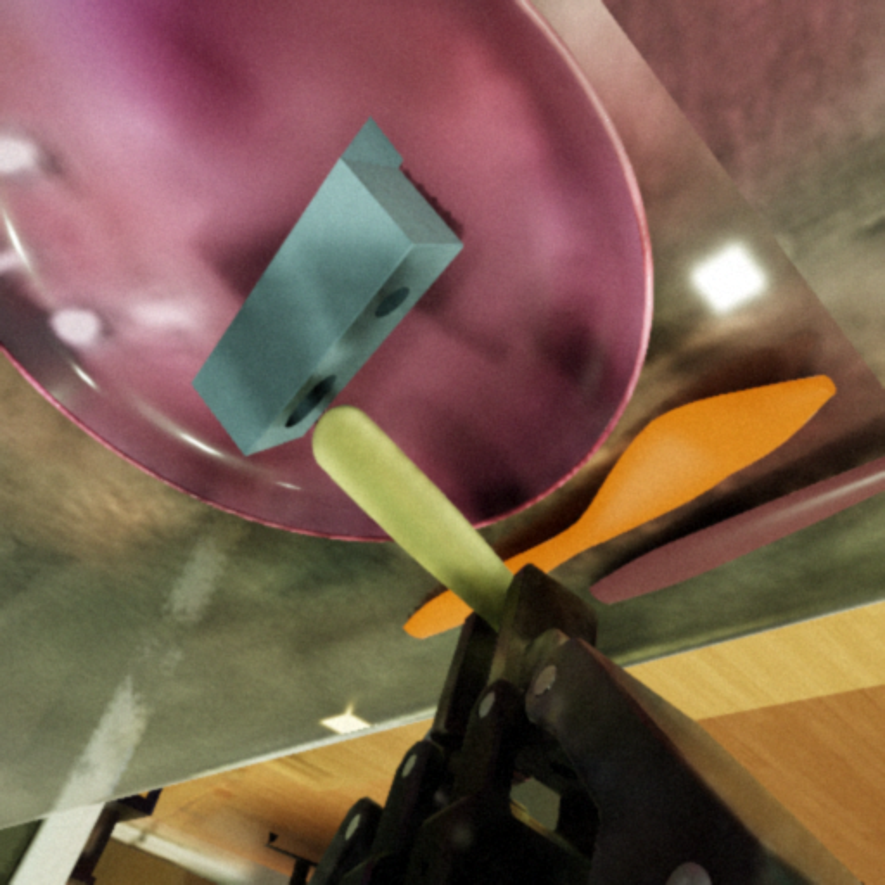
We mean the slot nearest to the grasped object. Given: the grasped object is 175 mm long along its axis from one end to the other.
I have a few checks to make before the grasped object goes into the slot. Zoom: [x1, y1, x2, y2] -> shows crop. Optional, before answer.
[240, 340, 570, 670]
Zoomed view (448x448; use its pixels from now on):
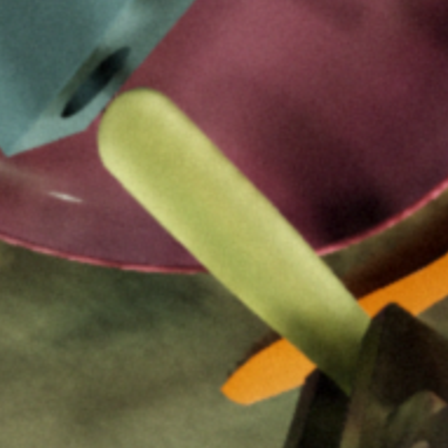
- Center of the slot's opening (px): (95,83)
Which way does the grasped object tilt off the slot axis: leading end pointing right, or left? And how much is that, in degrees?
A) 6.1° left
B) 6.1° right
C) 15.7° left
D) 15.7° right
A
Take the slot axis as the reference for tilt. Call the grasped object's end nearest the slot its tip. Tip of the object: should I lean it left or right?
Right.
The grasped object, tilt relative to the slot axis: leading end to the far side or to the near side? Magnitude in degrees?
Far side, 1.9°
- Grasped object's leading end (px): (109,105)
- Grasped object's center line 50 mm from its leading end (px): (298,299)
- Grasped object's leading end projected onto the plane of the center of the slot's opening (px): (95,87)
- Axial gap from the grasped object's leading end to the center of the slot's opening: 4 mm
